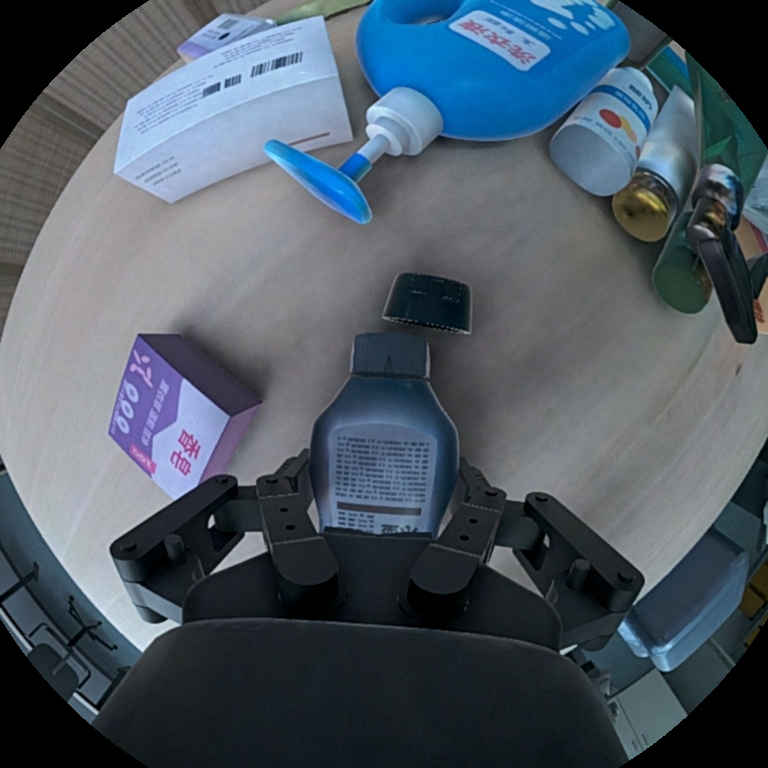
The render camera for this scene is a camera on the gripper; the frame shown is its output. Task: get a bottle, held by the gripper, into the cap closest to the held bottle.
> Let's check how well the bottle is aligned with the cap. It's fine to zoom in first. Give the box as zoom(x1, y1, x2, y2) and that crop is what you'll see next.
zoom(230, 220, 570, 560)
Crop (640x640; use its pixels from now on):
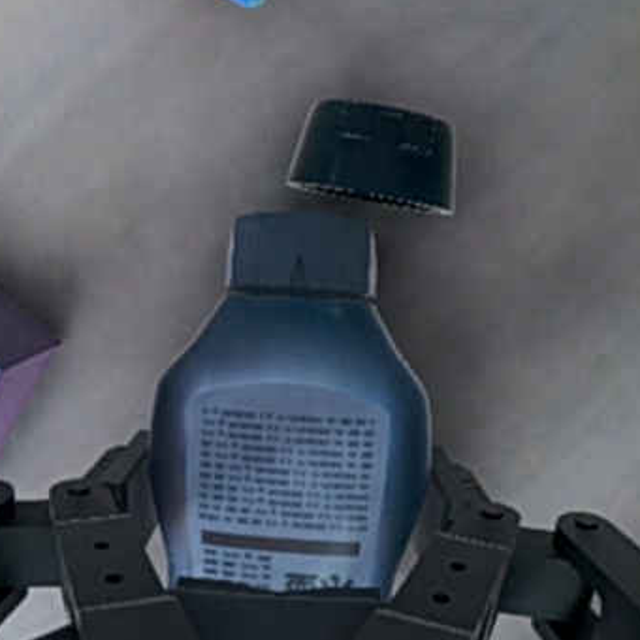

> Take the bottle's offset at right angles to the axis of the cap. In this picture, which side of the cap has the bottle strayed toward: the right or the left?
It has strayed toward the left.

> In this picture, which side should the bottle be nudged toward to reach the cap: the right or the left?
It should be nudged toward the right.

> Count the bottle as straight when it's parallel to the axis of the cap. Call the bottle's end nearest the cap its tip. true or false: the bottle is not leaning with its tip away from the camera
false

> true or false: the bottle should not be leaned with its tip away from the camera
true

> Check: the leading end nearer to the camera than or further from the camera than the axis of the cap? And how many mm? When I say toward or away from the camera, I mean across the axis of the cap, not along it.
Hard to tell from this view: somewhere between 4 mm nearer and 23 mm further. A closer look or another angle would help.

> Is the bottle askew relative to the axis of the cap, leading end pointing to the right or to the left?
Left

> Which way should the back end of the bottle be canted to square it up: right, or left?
It should be canted left.
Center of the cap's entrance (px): (368, 198)
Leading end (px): (303, 226)
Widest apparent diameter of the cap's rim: 147 px
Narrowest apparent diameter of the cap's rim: 7 px
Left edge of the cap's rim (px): (295, 185)
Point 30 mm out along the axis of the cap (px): (346, 322)
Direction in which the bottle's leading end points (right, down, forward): [0.06, -1.00, 0.05]
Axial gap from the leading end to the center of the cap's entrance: 9 mm
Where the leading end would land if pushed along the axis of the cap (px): (310, 188)
